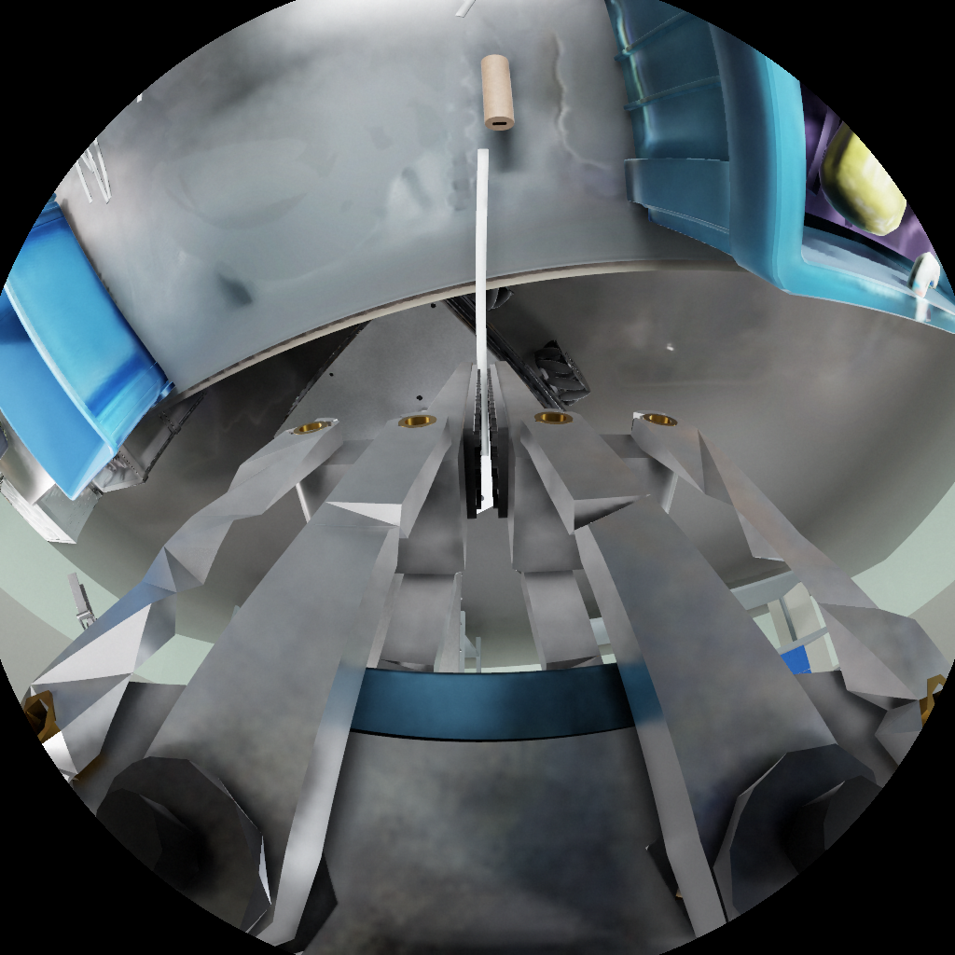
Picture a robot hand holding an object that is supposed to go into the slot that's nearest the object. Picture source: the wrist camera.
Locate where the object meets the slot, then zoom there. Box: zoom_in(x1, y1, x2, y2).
zoom_in(410, 90, 580, 260)
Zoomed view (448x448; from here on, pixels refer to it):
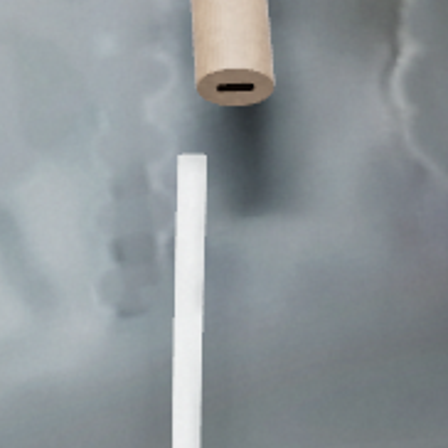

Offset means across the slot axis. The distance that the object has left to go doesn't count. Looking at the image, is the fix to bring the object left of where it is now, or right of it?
The fix is to bring it right.

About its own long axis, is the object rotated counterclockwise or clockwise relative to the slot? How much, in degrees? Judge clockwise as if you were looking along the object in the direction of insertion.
Can't tell exactly from this view: somewhere between 19.0° clockwise and 15.0° counterclockwise. I'd look again from closer, or from another side.

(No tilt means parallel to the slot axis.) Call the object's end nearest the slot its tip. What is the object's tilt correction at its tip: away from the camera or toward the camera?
The tip needs 15.7° away from the camera.

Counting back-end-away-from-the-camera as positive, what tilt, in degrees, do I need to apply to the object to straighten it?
-15.7 degrees

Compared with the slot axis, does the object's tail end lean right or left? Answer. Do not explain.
left

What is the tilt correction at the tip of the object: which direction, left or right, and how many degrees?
Left, 2.0°

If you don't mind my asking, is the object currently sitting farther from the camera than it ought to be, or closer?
closer

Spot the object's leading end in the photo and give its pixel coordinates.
(192, 155)

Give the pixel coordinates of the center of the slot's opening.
(235, 87)

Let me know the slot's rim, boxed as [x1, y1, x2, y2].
[216, 83, 254, 92]

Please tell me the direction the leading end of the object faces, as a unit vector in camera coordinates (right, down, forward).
[-0.01, -0.79, -0.61]

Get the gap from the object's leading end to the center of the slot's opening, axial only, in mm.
15.0 mm

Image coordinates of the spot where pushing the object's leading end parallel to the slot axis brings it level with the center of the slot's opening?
(188, 70)

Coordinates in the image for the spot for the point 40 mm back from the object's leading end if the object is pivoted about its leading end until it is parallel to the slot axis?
(203, 433)
